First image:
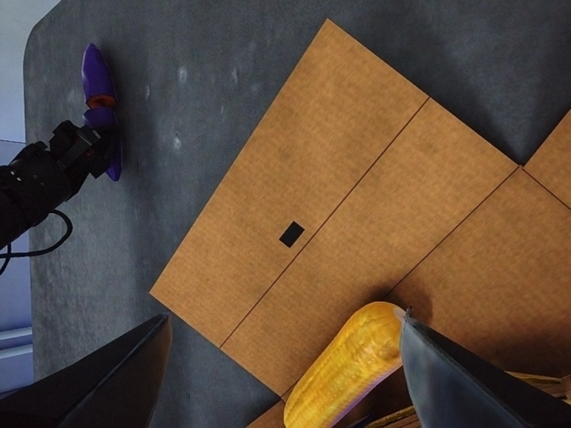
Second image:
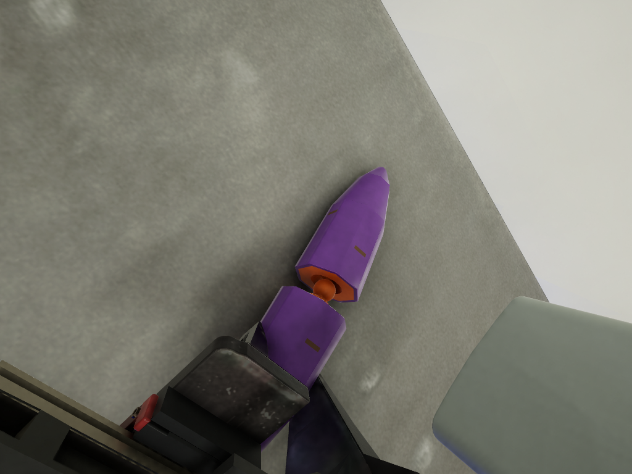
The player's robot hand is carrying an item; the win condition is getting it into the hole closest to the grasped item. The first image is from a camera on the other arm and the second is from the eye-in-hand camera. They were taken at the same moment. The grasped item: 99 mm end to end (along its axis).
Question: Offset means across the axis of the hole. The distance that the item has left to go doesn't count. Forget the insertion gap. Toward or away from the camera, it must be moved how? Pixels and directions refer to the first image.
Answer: Away from the camera
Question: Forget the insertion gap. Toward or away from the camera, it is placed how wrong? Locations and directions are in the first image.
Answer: Too much toward the camera
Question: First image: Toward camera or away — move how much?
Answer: 1.2 mm away from the camera.
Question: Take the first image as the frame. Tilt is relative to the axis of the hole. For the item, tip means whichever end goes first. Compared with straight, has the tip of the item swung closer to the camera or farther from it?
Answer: closer
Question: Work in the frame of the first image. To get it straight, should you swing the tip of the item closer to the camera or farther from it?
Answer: farther
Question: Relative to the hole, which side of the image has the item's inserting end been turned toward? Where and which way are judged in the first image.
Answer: Left
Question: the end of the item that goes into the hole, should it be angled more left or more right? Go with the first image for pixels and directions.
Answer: right
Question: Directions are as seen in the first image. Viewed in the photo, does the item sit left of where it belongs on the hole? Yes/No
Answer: Yes
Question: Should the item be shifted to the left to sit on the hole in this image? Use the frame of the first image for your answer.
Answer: No
